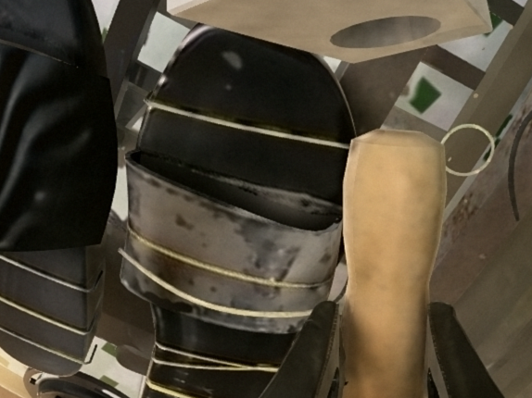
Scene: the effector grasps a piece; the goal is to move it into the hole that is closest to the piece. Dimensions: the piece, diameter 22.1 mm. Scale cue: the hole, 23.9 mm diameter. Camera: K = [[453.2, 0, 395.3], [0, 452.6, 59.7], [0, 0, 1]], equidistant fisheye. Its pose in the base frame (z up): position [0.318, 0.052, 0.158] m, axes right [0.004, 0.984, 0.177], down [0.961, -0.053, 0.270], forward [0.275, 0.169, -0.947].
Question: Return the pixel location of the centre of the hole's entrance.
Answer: x=385, y=33
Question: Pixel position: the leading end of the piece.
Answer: x=398, y=130
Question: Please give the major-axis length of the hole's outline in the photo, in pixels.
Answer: 113
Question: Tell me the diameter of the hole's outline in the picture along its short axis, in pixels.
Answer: 28
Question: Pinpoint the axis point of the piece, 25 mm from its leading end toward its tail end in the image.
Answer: x=391, y=242
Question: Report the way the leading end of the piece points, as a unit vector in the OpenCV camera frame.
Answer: [0.06, -0.99, 0.10]
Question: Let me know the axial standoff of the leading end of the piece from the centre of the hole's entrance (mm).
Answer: 20.6
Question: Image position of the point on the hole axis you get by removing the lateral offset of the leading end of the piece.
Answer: x=400, y=129
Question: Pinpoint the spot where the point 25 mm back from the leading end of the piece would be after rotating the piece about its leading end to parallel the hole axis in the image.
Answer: x=416, y=243
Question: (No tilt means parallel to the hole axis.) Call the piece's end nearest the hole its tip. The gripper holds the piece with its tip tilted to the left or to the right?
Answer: The tip is tilted to the right.
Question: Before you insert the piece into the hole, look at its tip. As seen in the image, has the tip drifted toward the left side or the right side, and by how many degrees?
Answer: The right side, 12 degrees
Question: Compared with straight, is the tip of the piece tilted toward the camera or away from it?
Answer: The tip is tilted 5° toward the camera.
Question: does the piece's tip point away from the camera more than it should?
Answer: no
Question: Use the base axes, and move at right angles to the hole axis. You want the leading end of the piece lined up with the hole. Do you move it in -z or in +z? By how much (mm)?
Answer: 3.4 mm +z
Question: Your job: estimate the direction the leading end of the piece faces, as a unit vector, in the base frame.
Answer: [-0.93, 0.13, -0.35]
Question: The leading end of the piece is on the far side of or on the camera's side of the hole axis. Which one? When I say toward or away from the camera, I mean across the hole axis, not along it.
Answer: far side
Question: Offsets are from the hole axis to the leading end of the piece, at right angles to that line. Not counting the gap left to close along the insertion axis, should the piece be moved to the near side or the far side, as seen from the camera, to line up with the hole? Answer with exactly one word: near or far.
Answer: near
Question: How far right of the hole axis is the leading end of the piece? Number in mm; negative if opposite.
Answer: -0.4
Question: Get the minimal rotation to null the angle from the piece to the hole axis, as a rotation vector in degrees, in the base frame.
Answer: [-5, -7, 10]
